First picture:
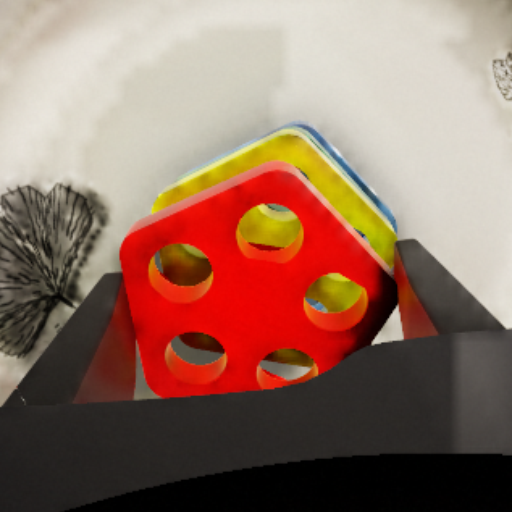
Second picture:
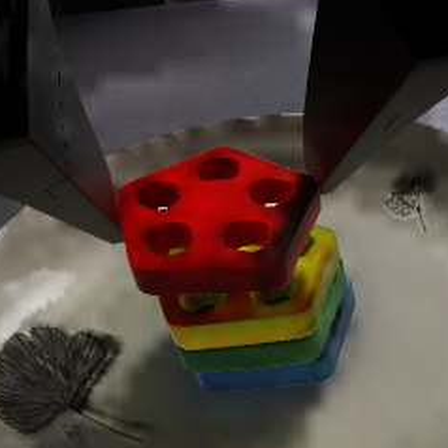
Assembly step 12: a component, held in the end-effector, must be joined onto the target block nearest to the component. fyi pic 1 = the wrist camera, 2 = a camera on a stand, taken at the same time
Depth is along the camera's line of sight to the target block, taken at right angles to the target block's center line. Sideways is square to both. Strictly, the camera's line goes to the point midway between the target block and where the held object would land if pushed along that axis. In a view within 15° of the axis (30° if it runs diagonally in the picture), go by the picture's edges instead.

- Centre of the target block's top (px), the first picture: [270, 263]
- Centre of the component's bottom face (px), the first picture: [254, 294]
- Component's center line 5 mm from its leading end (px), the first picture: [254, 305]
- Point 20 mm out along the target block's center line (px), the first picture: [267, 298]
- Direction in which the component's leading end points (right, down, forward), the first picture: [0.06, -0.34, 0.94]
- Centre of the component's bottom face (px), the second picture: [218, 231]
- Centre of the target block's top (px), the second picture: [238, 261]
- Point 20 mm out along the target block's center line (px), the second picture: [221, 196]
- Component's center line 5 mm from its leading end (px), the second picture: [214, 215]
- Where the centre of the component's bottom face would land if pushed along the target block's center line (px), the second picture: [229, 269]
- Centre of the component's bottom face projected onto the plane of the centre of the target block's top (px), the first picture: [257, 273]

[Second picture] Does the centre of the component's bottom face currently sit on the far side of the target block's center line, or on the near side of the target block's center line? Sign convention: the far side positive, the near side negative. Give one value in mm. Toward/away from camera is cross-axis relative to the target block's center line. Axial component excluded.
-2

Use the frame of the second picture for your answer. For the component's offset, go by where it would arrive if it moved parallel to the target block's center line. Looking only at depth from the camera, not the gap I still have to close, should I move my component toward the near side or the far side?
Toward the far side.

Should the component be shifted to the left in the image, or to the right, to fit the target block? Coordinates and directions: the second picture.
It should be shifted to the right.

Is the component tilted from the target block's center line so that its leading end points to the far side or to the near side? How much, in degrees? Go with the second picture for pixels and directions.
Far side, 3.7°

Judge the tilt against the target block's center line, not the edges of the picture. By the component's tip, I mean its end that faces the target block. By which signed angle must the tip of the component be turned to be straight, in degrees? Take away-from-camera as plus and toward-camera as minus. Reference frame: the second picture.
-3.7°

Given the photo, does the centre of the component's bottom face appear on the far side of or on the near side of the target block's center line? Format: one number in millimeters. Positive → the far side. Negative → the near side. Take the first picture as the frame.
3
